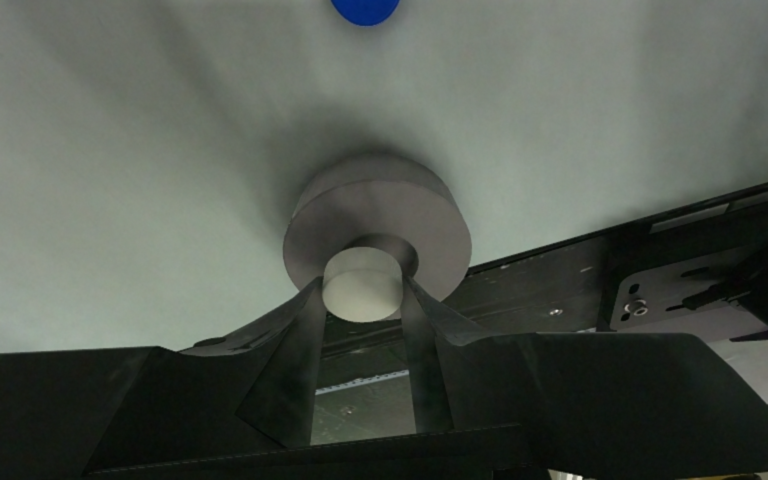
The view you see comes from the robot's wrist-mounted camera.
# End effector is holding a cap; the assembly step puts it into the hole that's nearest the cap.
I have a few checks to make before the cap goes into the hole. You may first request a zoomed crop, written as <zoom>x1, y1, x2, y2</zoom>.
<zoom>240, 150, 440, 350</zoom>
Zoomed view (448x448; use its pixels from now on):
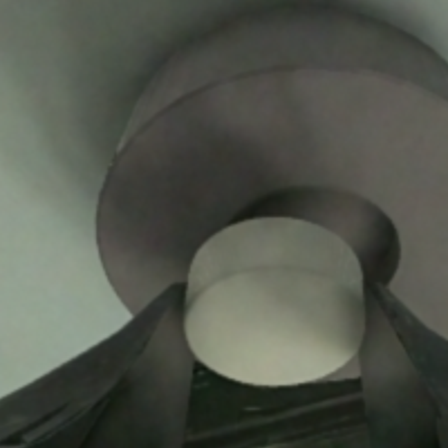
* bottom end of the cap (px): [276, 283]
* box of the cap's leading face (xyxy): [189, 216, 362, 338]
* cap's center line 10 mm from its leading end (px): [275, 313]
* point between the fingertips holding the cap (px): [275, 281]
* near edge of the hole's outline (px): [312, 184]
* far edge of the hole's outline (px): [308, 318]
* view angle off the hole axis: 43°
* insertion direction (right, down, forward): [-0.04, -0.61, 0.79]
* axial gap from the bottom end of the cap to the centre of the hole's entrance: 7 mm
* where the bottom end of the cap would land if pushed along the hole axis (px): [277, 263]
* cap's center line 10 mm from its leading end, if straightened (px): [275, 313]
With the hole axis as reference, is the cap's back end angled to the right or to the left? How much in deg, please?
0°
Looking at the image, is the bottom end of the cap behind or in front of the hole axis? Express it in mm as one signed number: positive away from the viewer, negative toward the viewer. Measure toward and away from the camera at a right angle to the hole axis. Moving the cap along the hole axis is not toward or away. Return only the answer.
2
